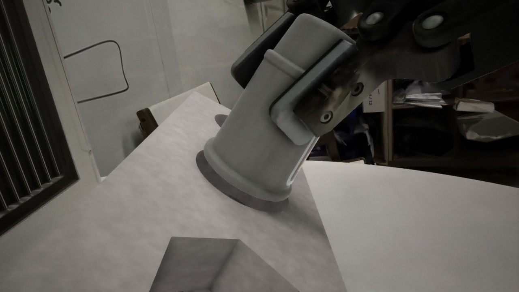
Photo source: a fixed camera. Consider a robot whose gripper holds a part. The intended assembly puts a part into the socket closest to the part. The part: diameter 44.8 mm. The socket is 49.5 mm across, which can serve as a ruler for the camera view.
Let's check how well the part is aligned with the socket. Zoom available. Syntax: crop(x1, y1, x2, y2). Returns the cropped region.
crop(120, 0, 400, 280)
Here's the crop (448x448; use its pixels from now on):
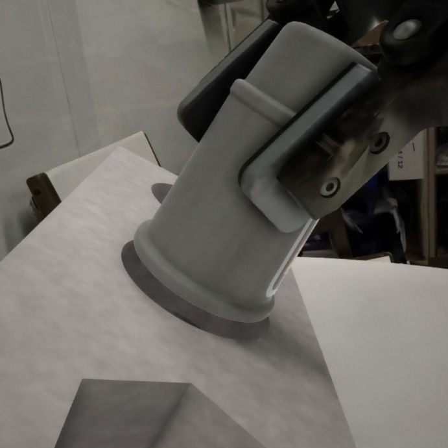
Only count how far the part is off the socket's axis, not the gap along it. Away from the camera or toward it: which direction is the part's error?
Toward the camera.
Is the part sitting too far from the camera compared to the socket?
No
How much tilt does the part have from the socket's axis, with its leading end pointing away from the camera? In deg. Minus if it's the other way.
1
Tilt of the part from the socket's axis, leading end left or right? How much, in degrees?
left, 1 degree
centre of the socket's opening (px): (197, 284)
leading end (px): (202, 273)
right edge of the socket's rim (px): (269, 326)
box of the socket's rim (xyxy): [121, 238, 269, 340]
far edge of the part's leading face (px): (215, 250)
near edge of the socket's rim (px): (178, 318)
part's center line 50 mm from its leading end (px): (293, 119)
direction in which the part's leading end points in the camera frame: [-0.48, 0.82, 0.30]
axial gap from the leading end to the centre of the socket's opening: 5 mm
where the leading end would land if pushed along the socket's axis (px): (193, 288)
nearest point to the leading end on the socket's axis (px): (206, 270)
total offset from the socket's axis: 4 mm
